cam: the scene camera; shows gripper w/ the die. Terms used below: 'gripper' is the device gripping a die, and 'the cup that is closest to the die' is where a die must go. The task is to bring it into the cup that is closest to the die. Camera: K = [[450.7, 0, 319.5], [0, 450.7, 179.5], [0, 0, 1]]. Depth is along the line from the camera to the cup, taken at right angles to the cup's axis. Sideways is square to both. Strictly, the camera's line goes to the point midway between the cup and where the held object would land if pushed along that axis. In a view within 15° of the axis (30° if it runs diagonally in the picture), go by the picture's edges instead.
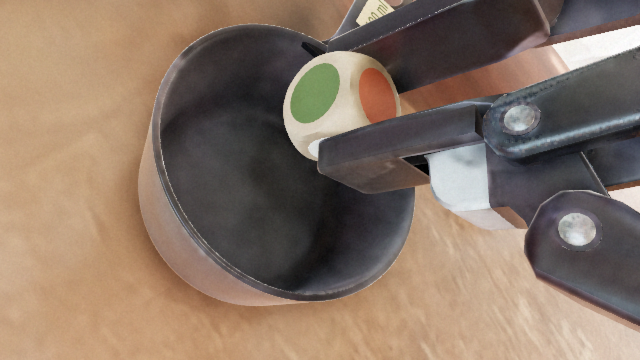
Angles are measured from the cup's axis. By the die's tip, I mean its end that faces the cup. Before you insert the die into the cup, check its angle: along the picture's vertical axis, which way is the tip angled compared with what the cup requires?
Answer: Up
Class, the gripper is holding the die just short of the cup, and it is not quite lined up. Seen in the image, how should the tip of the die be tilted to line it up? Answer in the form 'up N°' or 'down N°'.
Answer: down 18°
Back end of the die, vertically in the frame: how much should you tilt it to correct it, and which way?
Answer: 18°, up
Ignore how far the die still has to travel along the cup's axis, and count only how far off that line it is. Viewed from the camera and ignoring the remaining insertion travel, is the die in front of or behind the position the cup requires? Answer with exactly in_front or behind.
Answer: in_front
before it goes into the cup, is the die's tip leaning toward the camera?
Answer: yes
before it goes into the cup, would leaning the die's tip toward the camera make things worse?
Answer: yes
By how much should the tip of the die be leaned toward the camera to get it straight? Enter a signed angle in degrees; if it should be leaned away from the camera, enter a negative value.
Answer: -3°
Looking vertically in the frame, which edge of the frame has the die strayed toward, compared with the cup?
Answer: The top edge
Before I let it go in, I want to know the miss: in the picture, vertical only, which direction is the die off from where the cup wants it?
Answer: Up
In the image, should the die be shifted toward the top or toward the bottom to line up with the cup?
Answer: Toward the bottom
